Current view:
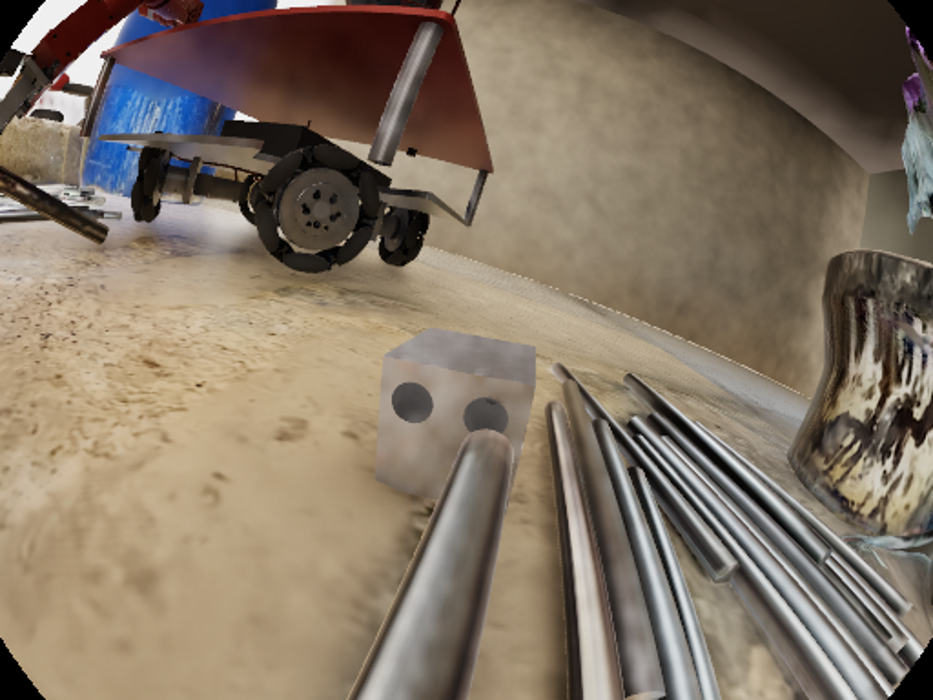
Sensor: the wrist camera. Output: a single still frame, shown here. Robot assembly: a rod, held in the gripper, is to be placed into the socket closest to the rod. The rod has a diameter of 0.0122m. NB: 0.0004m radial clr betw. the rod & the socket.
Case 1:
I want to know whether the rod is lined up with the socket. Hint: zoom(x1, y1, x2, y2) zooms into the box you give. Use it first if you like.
zoom(390, 350, 620, 580)
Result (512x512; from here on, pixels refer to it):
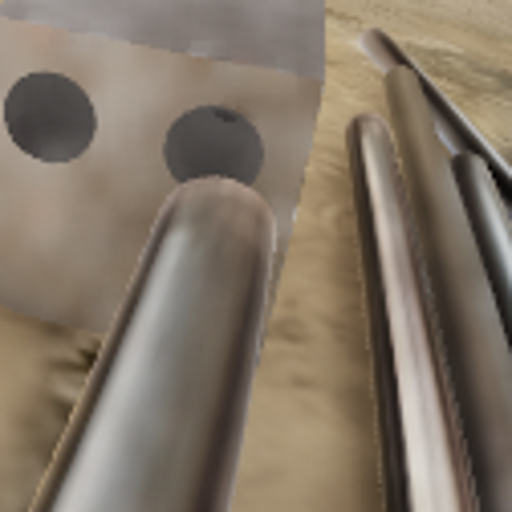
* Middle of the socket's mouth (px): (213, 153)
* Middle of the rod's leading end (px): (218, 225)
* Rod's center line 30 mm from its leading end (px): (162, 417)
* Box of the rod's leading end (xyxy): [160, 172, 277, 274]
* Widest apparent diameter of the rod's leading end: 119 px
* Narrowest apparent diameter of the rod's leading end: 101 px
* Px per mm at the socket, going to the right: 7.7
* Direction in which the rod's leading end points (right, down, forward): [0.19, -0.24, 0.95]
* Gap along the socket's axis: 23.1 mm
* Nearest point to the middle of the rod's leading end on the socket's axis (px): (185, 236)
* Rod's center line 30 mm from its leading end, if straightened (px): (167, 408)
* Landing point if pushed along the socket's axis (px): (239, 143)

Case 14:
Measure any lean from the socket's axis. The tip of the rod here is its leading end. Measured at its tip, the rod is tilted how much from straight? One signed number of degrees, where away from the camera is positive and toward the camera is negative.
-2.0°

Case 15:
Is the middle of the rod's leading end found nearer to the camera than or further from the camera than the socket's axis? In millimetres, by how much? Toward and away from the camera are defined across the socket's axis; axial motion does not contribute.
Nearer, 2.3 mm

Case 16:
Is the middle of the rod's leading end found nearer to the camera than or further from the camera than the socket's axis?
Nearer
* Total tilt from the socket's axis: 2.0 deg
